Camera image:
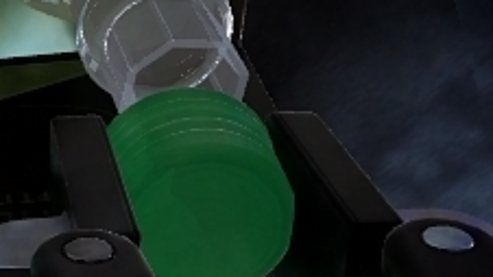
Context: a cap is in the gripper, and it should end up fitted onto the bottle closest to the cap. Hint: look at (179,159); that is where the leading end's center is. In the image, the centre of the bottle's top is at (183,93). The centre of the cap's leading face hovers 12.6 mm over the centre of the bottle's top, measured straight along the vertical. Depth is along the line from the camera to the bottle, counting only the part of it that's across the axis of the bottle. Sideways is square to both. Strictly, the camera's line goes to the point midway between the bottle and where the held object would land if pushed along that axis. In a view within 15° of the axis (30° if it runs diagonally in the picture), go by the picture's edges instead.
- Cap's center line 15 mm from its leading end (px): (199,217)
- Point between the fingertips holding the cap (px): (179,173)
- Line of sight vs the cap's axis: 33°
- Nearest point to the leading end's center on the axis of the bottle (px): (207,141)
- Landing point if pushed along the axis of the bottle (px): (157,110)
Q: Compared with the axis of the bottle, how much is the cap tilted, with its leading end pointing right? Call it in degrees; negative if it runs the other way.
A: 3
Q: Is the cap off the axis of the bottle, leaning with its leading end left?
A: No
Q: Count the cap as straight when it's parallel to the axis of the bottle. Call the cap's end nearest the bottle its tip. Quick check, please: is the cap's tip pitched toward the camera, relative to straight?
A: No
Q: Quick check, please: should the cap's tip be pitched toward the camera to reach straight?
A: Yes
